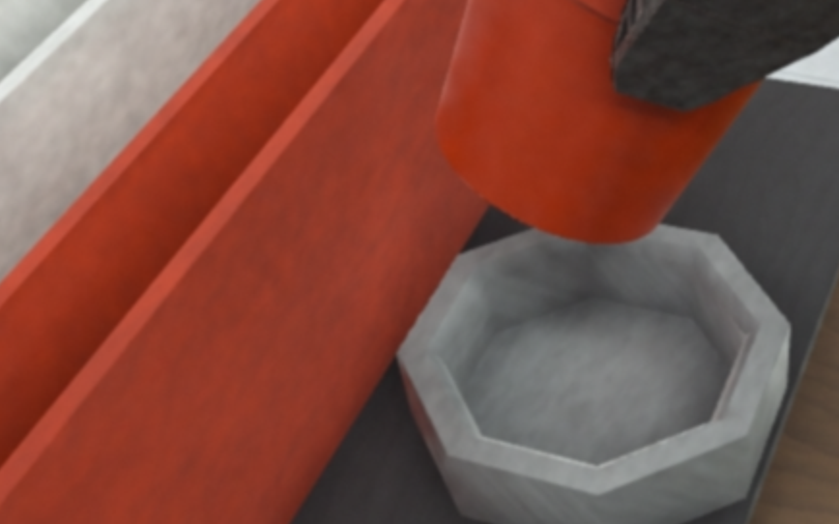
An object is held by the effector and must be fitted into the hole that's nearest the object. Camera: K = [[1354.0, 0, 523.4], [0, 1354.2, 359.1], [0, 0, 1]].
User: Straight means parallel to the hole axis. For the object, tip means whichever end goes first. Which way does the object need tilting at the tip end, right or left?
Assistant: Right

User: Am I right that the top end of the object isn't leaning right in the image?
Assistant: No

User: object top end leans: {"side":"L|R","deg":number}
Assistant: {"side":"R","deg":28}

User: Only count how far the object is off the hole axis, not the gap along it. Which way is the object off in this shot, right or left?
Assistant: It's off to the left.

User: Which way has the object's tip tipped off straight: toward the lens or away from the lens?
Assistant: Toward the lens, by 5°.

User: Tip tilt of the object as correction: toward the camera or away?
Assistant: As correction, the tip should be tilted 5° away from the camera.

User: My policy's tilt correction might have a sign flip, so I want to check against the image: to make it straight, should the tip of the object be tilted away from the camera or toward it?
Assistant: The tip should be tilted away from the camera.
